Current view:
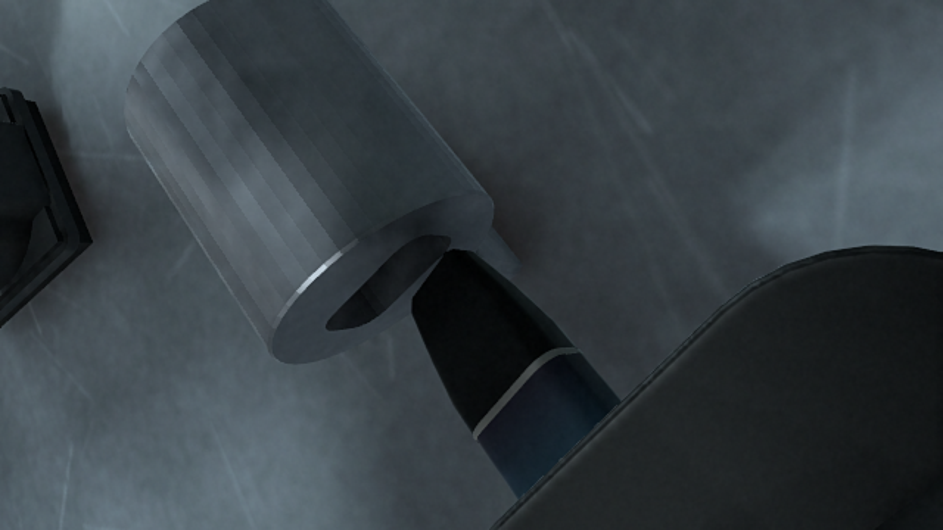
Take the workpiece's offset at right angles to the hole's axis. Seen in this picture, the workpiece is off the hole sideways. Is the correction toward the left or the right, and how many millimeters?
Toward the left, 7.4 mm
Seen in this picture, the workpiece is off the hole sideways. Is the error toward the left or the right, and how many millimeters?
Toward the right, 7.4 mm
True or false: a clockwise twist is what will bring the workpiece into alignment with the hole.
True
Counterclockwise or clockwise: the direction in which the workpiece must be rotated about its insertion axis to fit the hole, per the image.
clockwise
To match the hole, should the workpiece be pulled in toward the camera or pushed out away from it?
Pulled in
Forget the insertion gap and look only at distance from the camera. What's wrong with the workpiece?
Too far from the camera.
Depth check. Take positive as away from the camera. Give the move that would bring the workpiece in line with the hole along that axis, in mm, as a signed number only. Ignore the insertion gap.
-3.8
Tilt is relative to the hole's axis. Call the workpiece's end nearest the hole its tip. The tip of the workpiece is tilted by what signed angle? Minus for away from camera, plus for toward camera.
-12.9°
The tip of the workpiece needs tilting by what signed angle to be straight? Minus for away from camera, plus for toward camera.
+12.9°
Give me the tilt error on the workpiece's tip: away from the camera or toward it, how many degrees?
Away from the camera, 12.9°
